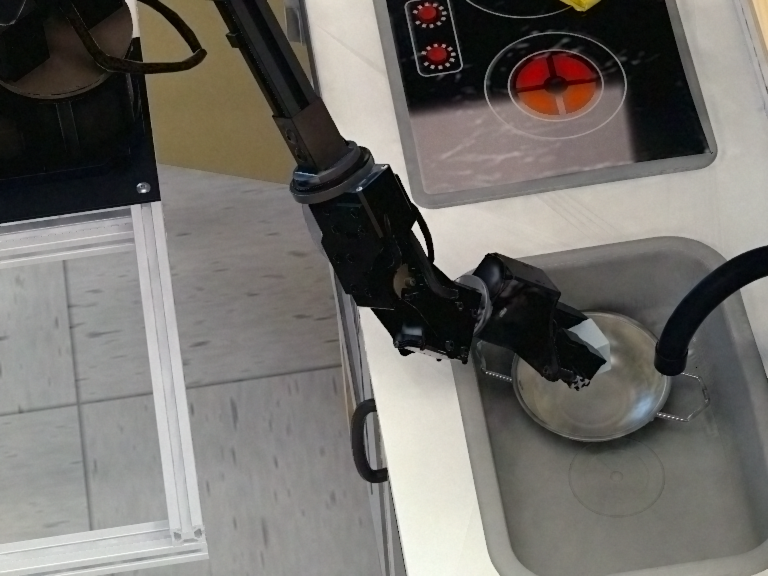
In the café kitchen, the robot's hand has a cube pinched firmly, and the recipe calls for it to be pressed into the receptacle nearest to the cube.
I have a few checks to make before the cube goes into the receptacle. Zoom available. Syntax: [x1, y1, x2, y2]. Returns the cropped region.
[470, 290, 730, 550]
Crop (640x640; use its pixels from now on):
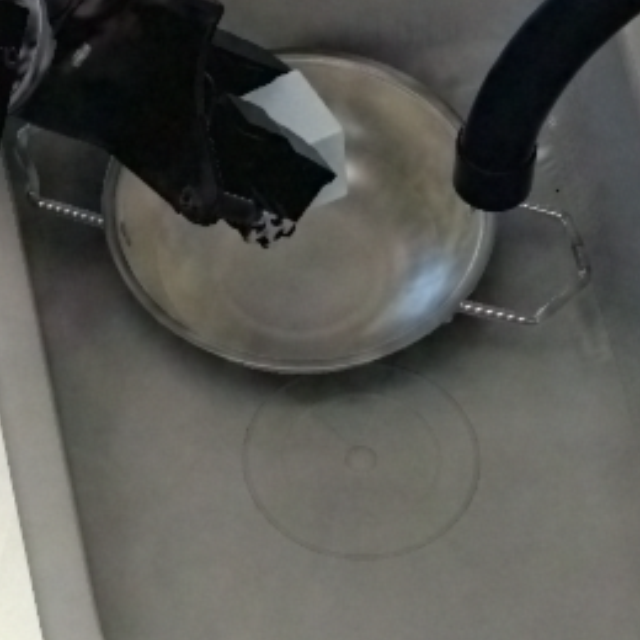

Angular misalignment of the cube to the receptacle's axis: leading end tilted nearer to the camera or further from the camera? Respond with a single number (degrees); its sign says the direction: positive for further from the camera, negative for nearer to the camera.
-10

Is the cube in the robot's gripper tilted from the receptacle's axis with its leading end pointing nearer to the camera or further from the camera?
Nearer

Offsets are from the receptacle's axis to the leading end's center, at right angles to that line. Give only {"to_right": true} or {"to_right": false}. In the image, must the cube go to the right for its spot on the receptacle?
{"to_right": true}

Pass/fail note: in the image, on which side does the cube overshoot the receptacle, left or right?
Left

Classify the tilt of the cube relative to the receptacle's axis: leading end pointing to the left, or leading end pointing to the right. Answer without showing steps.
Right

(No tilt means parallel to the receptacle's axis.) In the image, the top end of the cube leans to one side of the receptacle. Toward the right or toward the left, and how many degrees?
Toward the left, 6°

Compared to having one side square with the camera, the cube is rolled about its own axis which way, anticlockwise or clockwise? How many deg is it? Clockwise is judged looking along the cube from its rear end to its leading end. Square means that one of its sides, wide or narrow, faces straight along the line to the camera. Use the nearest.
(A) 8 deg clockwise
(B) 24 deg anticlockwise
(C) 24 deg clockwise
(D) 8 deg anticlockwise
B

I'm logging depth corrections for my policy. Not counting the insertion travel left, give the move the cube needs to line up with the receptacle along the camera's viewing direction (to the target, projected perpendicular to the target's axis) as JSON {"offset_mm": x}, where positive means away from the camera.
{"offset_mm": 6}

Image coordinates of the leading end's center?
(285, 183)

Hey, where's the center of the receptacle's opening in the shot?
(299, 205)

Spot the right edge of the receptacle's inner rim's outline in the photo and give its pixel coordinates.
(483, 210)

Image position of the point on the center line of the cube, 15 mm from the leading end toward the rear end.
(280, 140)

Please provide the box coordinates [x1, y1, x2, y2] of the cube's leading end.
[220, 135, 351, 232]

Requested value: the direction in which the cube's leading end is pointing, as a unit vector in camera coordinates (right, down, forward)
[0.13, 0.72, 0.68]

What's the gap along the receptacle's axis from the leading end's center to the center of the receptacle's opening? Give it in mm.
18 mm

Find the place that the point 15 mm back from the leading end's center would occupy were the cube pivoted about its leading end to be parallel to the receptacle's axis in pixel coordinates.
(286, 148)

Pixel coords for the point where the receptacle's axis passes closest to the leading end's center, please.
(300, 164)

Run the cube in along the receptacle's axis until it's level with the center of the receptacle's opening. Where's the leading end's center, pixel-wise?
(284, 224)
